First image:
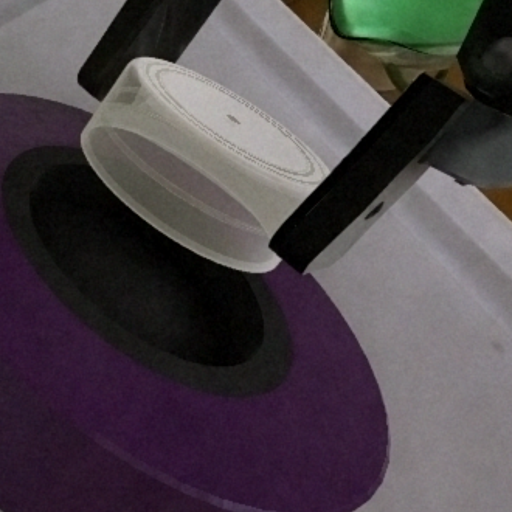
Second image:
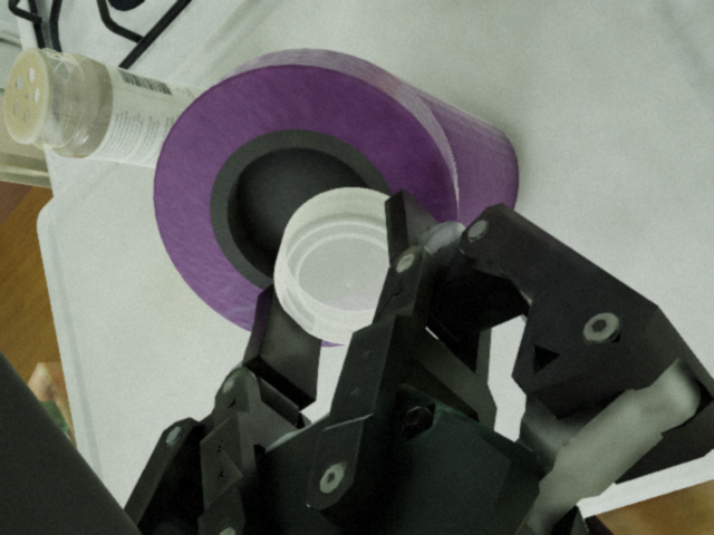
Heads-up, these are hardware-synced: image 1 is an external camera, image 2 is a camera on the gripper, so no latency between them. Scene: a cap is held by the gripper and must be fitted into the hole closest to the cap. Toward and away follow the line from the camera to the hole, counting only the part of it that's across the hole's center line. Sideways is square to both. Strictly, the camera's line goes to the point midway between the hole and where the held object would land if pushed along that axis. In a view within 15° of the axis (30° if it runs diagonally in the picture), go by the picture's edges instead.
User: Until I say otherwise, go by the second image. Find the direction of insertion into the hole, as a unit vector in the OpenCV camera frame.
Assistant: [0.12, -0.48, 0.87]

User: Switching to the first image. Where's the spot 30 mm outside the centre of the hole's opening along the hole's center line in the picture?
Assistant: [248, 128]

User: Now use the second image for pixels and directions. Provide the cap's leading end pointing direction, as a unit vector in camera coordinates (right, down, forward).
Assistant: [0.05, -0.50, 0.86]

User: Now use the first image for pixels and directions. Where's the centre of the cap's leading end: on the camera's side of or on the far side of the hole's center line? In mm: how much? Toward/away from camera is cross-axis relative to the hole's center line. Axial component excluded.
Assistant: 17.9 mm to the far side

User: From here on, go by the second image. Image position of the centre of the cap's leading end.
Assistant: [353, 253]

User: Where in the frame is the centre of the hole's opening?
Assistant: [302, 221]

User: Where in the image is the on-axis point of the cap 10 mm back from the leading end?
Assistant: [351, 270]

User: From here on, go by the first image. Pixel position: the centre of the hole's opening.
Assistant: [145, 253]

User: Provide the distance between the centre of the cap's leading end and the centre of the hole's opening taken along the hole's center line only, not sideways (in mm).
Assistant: 5.5

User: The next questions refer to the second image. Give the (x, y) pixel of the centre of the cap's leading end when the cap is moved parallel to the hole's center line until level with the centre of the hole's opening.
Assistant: [355, 245]

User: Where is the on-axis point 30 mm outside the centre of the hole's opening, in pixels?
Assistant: [281, 268]

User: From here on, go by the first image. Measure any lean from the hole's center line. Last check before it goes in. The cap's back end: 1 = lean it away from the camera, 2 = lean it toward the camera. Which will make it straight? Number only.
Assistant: 2

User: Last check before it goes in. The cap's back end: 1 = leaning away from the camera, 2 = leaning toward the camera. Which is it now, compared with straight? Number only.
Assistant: 1

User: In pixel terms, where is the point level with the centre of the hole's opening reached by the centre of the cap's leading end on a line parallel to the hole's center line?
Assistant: [161, 211]

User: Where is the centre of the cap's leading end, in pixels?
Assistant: [177, 191]

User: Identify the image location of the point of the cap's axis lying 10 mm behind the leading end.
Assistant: [207, 152]

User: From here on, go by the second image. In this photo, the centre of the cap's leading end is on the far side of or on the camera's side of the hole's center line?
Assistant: far side
